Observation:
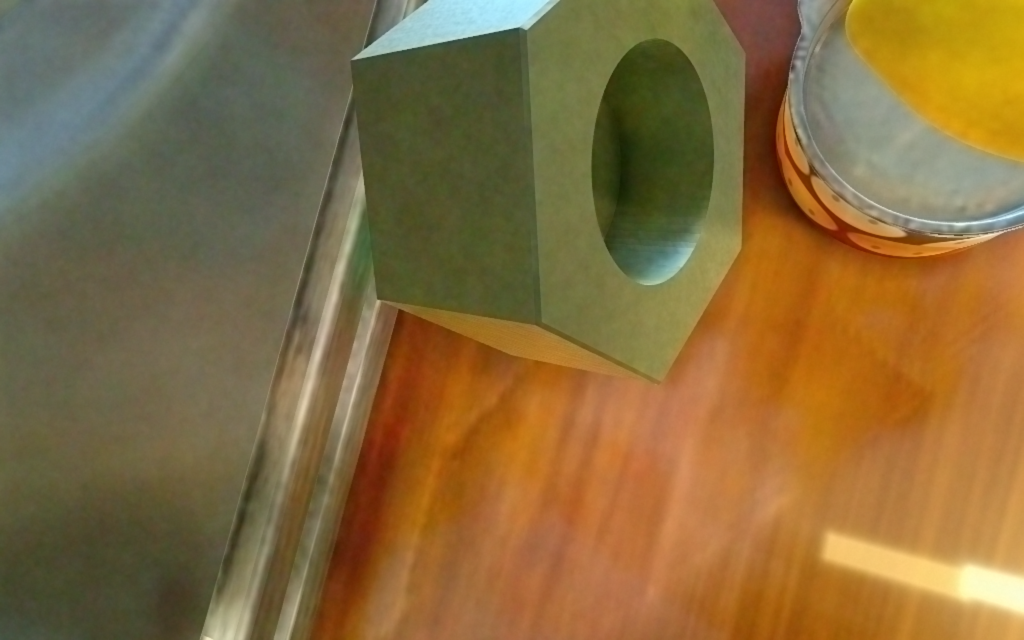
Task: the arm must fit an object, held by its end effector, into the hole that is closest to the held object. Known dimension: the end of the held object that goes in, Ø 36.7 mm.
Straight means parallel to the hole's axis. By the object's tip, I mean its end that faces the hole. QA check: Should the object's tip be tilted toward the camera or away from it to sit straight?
The tip should be tilted 2° away from the camera.

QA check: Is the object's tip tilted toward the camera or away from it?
The tip is tilted 2° toward the camera.

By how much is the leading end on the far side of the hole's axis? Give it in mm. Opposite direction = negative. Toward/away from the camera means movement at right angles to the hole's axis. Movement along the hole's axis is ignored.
10.8

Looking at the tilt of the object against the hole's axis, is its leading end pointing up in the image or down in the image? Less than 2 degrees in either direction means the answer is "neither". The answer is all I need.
neither
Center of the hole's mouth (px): (660, 165)
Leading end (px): (846, 23)
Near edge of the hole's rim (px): (591, 179)
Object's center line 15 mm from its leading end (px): (972, 7)
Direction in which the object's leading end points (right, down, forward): [-0.77, -0.13, 0.62]

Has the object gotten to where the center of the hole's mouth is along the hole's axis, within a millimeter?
No
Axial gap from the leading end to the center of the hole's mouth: 23.9 mm
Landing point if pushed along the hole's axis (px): (690, 45)
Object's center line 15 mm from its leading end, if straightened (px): (971, 5)
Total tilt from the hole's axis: 2 degrees
